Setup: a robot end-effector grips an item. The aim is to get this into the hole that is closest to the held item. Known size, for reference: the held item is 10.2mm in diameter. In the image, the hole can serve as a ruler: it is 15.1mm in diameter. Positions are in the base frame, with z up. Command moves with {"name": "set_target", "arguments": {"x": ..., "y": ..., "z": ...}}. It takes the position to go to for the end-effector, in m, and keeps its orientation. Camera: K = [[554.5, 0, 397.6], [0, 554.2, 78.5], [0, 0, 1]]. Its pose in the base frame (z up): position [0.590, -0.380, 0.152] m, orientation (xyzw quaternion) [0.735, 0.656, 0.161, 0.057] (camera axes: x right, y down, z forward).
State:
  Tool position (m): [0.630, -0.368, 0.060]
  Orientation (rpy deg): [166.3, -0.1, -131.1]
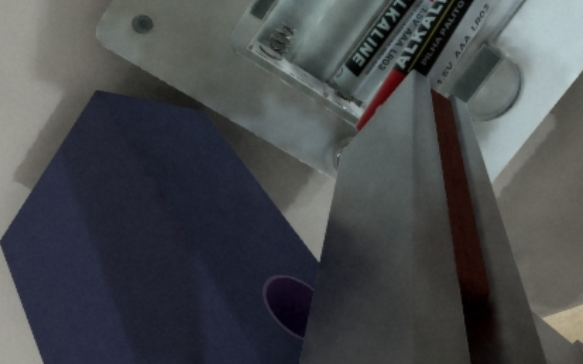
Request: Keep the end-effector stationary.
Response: {"name": "set_target", "arguments": {"x": 0.630, "y": -0.368, "z": 0.060}}

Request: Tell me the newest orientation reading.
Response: [166.3, -0.1, -131.1]
